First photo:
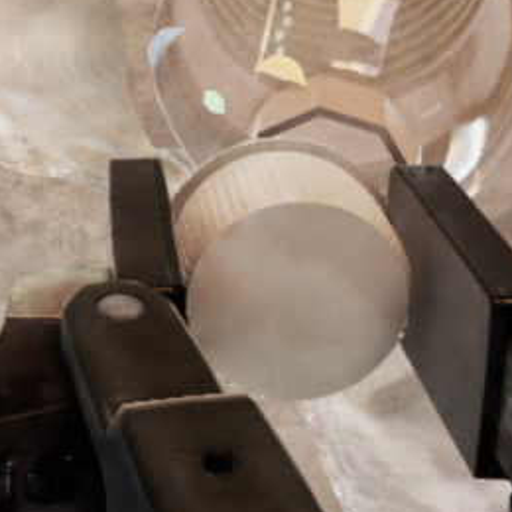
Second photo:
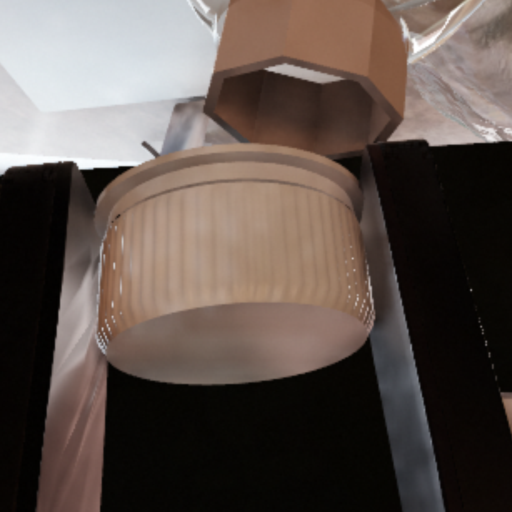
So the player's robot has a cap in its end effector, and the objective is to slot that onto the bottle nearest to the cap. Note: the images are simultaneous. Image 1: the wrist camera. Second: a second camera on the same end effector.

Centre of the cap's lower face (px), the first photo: (275, 243)
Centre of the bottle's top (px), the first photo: (327, 186)
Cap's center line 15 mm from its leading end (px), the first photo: (296, 300)
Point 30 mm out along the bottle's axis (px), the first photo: (320, 306)
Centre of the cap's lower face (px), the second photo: (232, 212)
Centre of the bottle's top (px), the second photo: (299, 115)
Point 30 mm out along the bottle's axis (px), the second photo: (259, 374)
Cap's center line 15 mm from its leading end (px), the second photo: (238, 343)
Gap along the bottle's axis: 12.4 mm
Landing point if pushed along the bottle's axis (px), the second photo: (250, 120)
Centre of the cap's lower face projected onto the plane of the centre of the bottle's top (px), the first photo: (281, 198)
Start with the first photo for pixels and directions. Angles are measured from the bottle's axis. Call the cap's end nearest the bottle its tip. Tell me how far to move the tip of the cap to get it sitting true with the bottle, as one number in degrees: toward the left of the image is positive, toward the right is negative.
-13°
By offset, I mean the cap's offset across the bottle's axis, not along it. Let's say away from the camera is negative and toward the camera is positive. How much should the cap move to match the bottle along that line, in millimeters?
+2.9 mm
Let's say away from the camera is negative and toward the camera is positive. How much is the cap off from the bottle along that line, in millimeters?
-2.9 mm
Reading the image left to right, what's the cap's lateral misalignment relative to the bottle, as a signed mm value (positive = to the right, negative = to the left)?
-6.1 mm
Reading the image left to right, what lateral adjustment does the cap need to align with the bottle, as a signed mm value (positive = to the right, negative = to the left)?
+6.1 mm
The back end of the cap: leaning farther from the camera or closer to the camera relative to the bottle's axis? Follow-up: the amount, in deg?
Closer, 5°
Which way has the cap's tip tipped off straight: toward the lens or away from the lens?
Away from the lens, by 5°.
